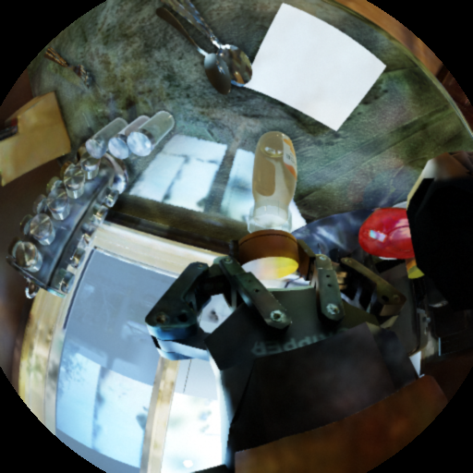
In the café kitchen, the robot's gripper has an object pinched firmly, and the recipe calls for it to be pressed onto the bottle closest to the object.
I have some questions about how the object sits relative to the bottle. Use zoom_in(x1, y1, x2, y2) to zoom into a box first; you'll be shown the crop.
zoom_in(210, 180, 350, 320)
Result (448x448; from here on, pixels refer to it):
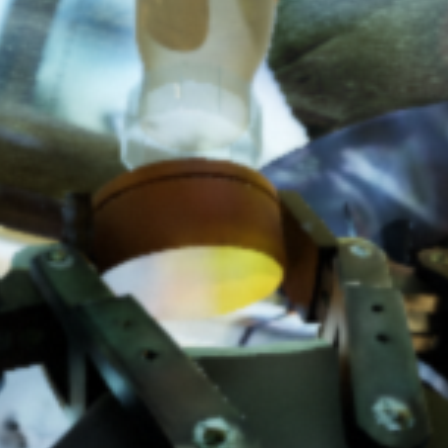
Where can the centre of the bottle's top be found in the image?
(190, 155)
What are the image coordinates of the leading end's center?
(182, 211)
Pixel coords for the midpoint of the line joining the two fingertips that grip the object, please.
(178, 216)
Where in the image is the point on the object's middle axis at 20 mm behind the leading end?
(188, 276)
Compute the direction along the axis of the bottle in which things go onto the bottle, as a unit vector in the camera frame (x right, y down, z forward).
[0.17, -0.83, 0.53]
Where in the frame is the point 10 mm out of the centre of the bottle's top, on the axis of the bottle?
(188, 181)
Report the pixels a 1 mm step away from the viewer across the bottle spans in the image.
1.8
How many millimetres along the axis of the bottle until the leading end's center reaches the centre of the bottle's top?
30.5 mm
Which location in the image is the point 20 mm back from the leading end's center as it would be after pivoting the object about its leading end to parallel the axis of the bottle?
(175, 276)
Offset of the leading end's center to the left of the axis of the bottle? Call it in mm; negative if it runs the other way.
+1.0
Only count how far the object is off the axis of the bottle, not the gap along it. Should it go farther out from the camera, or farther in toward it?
Farther out from the camera, 15.6 mm.
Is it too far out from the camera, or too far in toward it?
Too far in toward the camera, 15.6 mm.
